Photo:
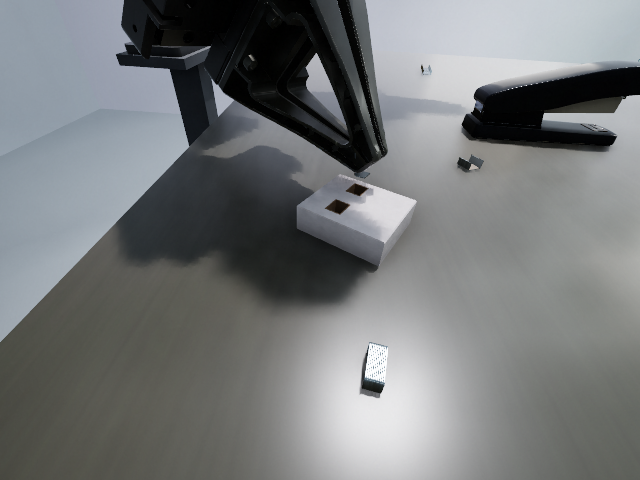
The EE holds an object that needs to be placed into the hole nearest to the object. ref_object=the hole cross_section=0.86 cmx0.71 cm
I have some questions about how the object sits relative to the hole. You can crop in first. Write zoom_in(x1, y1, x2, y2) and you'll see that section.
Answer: zoom_in(310, 130, 410, 230)
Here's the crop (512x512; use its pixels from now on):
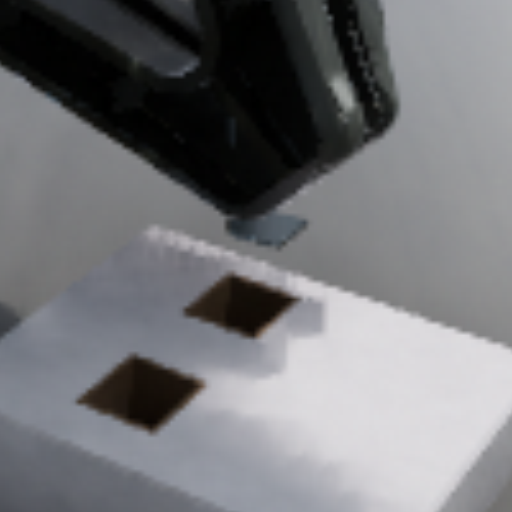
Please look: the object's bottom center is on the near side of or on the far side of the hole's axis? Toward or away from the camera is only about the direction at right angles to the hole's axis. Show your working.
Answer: Bottom at (267, 231), hole at (242, 305)
Gap along the axis ≈ 6.5 mm
Pushed straight in, it lands at (258, 291)
Its miss has a component of 15.8 px to the far side
Scale that way ≈ 5.19 px/mm
Offset = 15.8 / 5.19 = 3.0 mm
Final answer: Far side
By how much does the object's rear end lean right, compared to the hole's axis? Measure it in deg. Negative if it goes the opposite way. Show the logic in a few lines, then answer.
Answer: Bottom at (267, 231)
10 mm back along its center line: (277, 127)
If it were straight, that would be at (283, 132)
The difference has a component of 6.8 px left
At about 11.03 px/mm, that's 6.8 / 11.03 = 0.6 mm
Its rear end leans asin(0.6 / 10) = 3° that way, so its bottom points right
Final answer: -3
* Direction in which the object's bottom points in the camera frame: [-0.01, 0.83, 0.56]
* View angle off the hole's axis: 60°
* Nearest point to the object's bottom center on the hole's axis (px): (251, 244)
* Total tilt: 7°
